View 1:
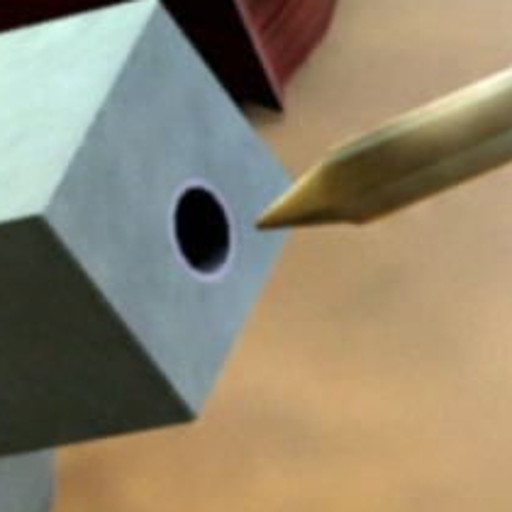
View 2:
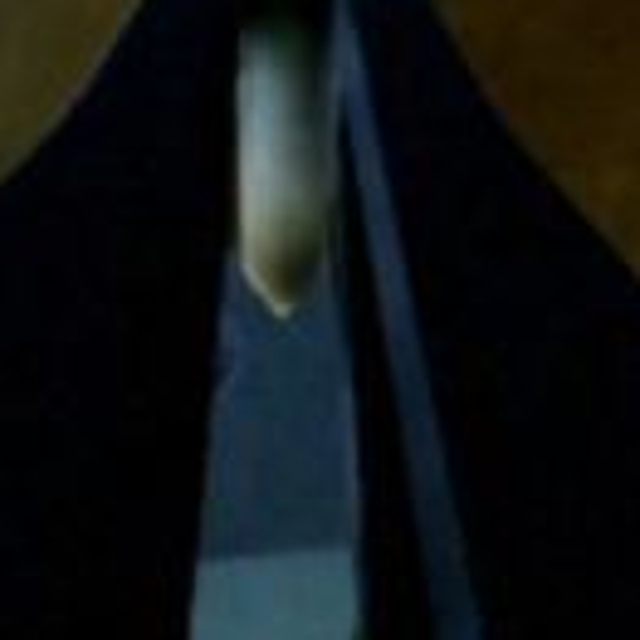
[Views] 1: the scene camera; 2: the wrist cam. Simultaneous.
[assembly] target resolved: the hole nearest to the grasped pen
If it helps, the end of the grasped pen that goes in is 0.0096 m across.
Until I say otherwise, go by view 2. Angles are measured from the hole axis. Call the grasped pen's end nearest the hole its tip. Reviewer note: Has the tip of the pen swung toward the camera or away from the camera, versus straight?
The tip has swung 8° away from the camera.
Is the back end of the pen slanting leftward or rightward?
It slants leftward.
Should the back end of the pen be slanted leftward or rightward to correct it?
It should be slanted rightward.
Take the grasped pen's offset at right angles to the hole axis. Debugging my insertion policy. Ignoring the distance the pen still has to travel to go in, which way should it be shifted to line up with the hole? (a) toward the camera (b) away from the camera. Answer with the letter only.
b
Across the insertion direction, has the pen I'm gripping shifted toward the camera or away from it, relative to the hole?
It has shifted toward the camera.
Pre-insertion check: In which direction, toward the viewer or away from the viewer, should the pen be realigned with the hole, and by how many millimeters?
Away from the viewer, 1.9 mm
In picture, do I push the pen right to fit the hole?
No
